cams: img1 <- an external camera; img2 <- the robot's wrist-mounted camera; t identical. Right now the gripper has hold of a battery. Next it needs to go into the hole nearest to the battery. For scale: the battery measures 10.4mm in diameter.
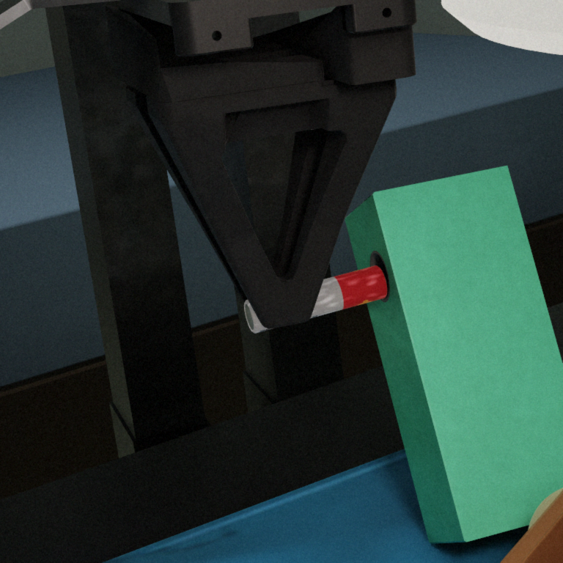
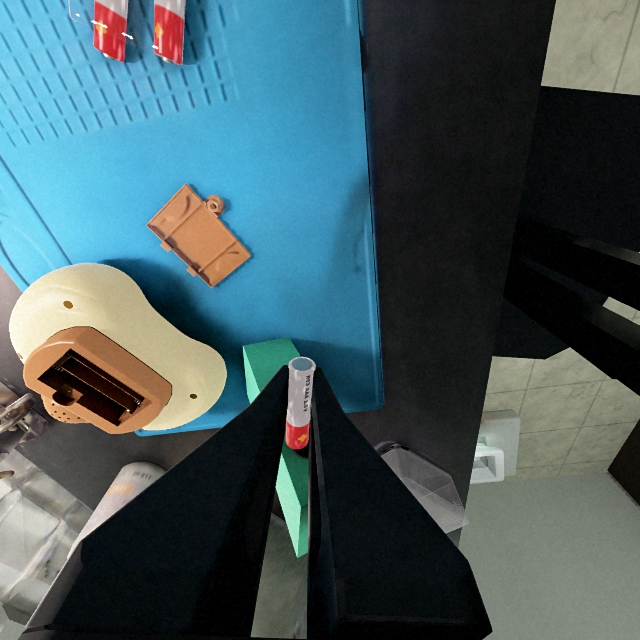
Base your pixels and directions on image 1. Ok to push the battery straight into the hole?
No. Tilt the battery's rear end 3° toward the top of the picture, pivoting on its leading end. Move the battery 5.2 mm to the far side. Then slide it straight in.
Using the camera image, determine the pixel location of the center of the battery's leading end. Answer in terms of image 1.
[384, 280]
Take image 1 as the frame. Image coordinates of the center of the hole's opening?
[379, 276]
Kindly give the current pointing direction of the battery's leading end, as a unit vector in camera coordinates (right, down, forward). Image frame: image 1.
[0.94, -0.25, 0.23]
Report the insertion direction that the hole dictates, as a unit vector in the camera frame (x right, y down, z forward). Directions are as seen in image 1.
[0.94, -0.20, 0.26]
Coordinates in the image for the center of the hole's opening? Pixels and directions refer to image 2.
[308, 442]
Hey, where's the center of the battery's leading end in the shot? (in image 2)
[296, 441]
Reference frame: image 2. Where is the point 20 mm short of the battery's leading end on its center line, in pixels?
[299, 409]
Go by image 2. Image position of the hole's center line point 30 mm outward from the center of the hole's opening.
[312, 396]
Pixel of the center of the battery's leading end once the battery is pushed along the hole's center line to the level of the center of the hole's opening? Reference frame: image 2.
[296, 442]
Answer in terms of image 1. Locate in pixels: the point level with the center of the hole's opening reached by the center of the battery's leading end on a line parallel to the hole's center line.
[386, 280]
